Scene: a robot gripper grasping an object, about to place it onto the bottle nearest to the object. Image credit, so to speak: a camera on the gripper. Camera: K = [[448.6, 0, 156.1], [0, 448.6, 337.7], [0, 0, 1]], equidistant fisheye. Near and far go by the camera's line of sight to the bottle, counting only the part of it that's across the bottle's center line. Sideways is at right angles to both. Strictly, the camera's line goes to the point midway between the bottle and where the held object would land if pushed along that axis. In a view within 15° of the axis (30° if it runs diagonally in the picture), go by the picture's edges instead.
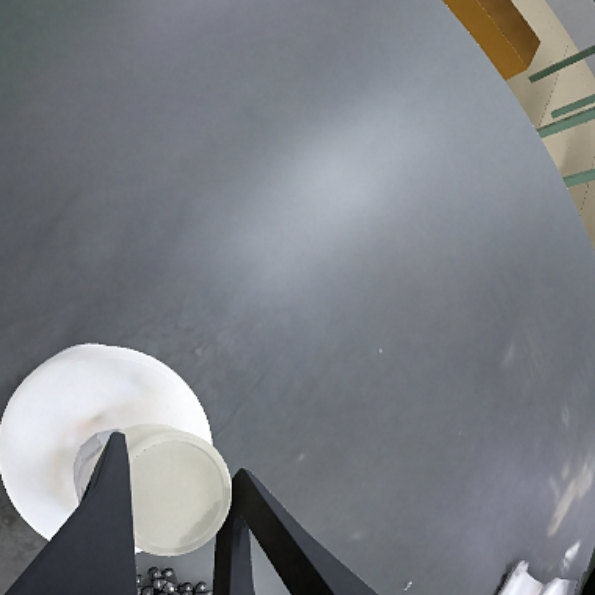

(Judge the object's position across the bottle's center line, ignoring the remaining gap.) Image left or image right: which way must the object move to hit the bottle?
Image left
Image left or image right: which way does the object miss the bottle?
Image right
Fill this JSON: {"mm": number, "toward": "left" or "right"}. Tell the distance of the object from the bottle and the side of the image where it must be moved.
{"mm": 9.1, "toward": "left"}
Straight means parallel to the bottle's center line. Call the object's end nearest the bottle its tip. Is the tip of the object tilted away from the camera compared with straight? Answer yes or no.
yes
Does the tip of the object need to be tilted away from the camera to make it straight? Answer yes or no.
no
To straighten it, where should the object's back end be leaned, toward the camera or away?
It should be leaned away from the camera.
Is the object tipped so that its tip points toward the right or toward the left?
Its tip points toward the left.
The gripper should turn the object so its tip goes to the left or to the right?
So the tip goes to the right.
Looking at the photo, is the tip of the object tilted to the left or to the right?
To the left.
